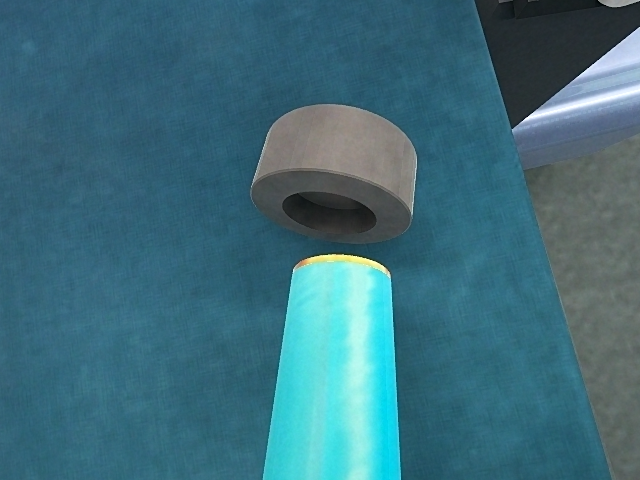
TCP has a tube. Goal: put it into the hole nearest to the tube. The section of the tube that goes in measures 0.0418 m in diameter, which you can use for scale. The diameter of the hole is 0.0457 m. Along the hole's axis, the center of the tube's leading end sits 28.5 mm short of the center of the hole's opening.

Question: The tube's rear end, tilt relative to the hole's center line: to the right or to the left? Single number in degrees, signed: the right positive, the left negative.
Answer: 6

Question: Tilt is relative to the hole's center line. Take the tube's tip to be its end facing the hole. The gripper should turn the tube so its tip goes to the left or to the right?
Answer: So the tip goes to the right.

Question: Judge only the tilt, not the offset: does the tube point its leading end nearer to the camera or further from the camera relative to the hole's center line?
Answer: Further

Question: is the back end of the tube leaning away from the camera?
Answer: no

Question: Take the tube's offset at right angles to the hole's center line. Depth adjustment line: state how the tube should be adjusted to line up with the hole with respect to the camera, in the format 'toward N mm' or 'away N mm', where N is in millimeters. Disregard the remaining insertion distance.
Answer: away 4.1 mm

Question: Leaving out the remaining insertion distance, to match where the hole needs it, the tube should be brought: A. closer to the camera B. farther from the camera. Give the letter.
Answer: B
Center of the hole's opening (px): (328, 216)
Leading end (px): (340, 275)
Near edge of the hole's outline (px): (330, 193)
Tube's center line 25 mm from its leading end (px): (338, 335)
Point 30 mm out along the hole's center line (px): (316, 276)
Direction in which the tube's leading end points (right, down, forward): [0.08, -0.86, 0.49]
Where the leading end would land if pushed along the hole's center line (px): (350, 216)
